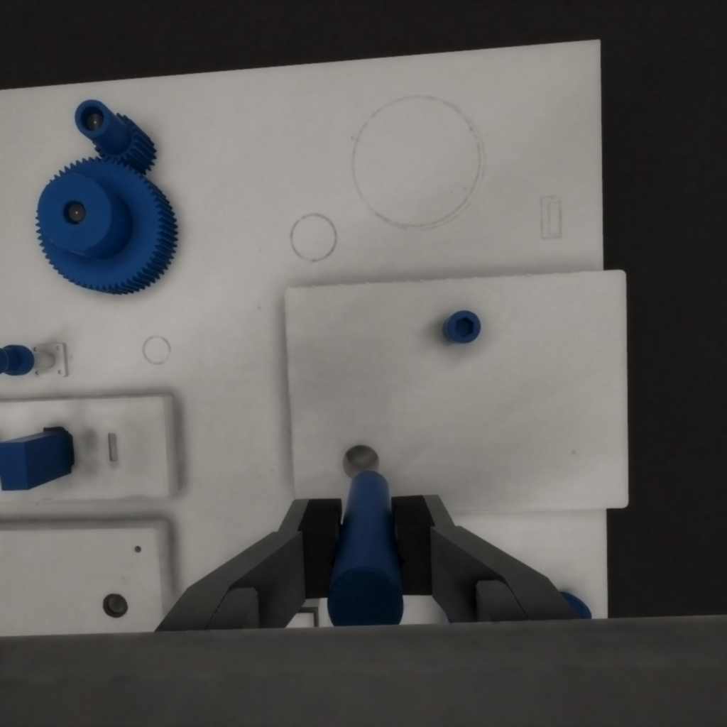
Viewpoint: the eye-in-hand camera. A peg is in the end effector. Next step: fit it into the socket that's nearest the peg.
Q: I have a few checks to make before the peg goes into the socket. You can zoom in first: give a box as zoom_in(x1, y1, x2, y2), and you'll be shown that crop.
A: zoom_in(260, 420, 490, 650)
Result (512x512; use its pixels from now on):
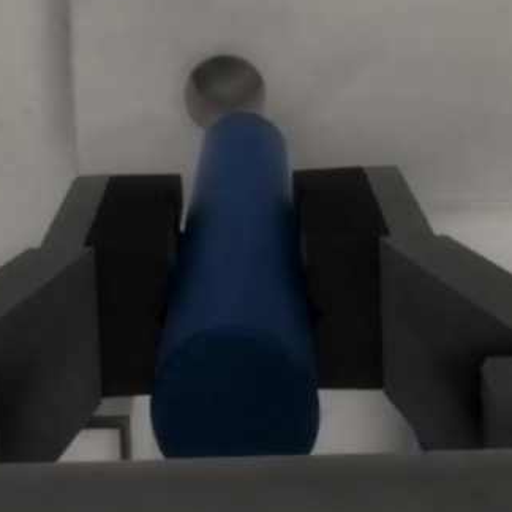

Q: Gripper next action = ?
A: Tilt the peg's rear end 3 deg to the far side, pivoting on its leading end. Move the peg 4.3 mm left and 4.4 mm to the near side. Then slide it straight in.

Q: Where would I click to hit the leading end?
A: (243, 155)

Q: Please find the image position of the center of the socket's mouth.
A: (225, 95)

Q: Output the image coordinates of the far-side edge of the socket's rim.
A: (222, 135)

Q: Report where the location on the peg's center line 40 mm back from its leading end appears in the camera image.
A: (238, 328)

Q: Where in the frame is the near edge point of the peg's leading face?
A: (246, 111)

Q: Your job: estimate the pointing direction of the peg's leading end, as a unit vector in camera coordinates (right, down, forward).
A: [0.04, 0.01, 1.00]

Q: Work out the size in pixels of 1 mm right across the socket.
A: 4.9

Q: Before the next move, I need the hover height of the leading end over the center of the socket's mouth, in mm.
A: 14.8 mm

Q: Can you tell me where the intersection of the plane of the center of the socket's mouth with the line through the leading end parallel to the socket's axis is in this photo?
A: (244, 118)
